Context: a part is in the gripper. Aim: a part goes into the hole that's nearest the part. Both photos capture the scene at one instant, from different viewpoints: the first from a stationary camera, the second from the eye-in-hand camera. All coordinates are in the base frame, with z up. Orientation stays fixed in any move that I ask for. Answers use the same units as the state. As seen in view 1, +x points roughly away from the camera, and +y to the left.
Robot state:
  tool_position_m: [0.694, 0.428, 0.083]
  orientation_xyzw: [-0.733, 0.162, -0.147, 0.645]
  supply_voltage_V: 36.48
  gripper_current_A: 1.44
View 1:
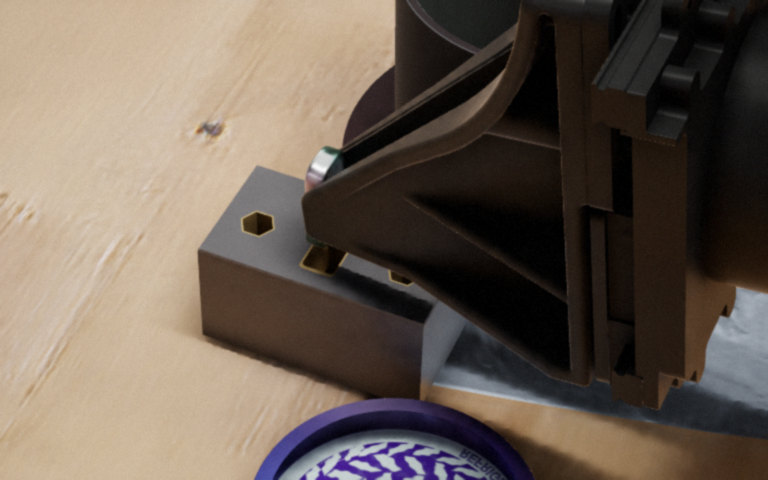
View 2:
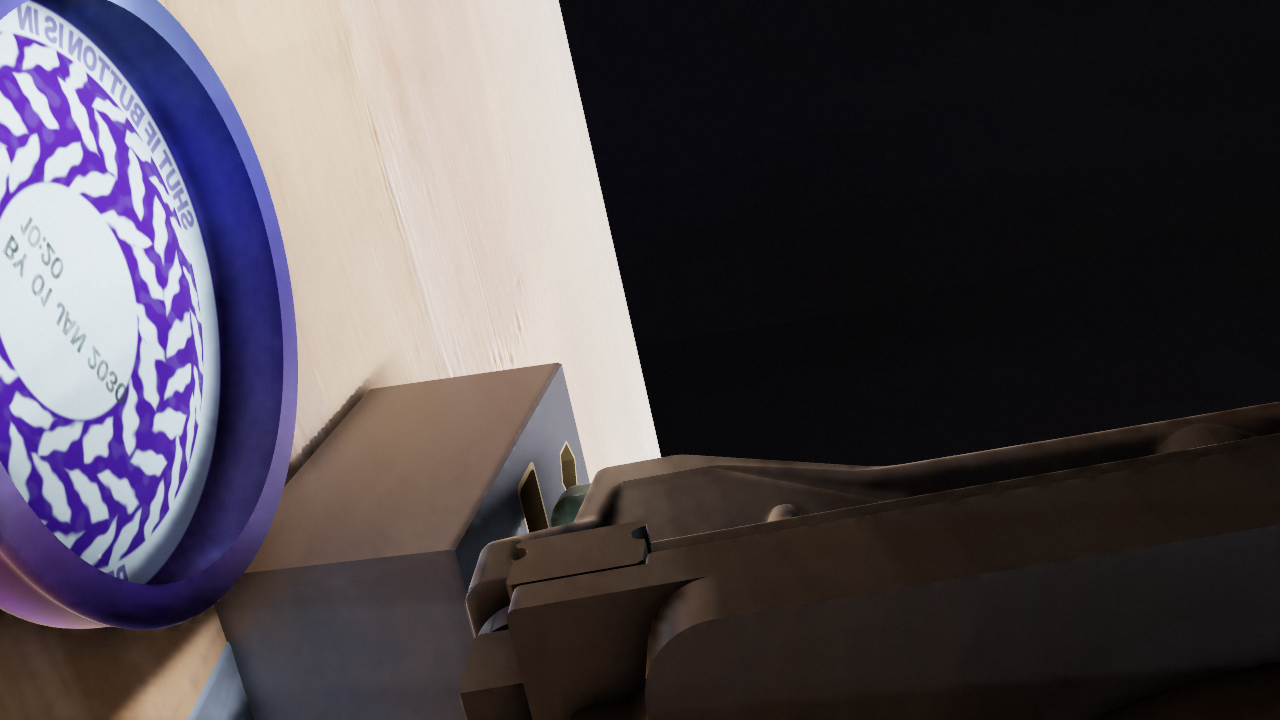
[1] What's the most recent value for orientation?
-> [-0.733, 0.162, -0.147, 0.645]
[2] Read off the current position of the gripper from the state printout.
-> [0.694, 0.428, 0.083]
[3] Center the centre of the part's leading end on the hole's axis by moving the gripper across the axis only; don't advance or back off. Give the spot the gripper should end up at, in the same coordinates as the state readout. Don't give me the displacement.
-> [0.692, 0.427, 0.083]
